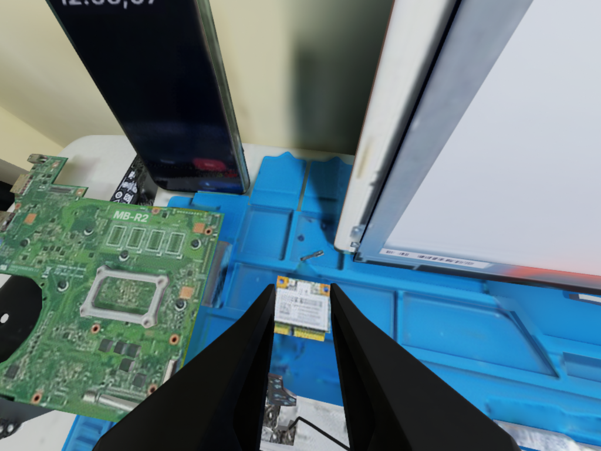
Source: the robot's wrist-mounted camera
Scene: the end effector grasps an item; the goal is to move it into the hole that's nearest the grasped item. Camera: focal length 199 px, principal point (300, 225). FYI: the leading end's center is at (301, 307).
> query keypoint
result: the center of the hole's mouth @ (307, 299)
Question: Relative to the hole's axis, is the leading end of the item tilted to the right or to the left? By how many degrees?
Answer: Unclear from this view: probably between 9 degrees left and 36 degrees right. I'd look again from closer, or from another side.
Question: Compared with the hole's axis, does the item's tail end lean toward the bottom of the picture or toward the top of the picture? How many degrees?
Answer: Can't tell exactly from this view: somewhere between 50 degrees up and 8 degrees up. A closer look or another angle would help.
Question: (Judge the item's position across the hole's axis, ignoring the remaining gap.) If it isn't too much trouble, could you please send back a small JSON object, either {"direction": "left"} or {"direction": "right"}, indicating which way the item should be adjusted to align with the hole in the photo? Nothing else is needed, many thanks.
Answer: {"direction": "right"}
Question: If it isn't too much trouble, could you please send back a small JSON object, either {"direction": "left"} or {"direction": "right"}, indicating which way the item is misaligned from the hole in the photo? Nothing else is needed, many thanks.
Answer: {"direction": "left"}
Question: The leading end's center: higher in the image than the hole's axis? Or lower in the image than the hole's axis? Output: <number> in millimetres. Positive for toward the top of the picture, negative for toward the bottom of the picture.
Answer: -4
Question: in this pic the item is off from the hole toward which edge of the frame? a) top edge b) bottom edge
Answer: b
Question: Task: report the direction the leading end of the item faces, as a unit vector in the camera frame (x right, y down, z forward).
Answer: [0.02, 0.55, 0.83]
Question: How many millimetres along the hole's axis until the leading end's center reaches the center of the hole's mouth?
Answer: Hard to tell from nearly end-on: about 17 to 32 mm. A side view would settle it.
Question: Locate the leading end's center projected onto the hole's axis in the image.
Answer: (305, 299)
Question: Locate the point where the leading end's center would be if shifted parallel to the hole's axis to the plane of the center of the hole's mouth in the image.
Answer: (304, 305)
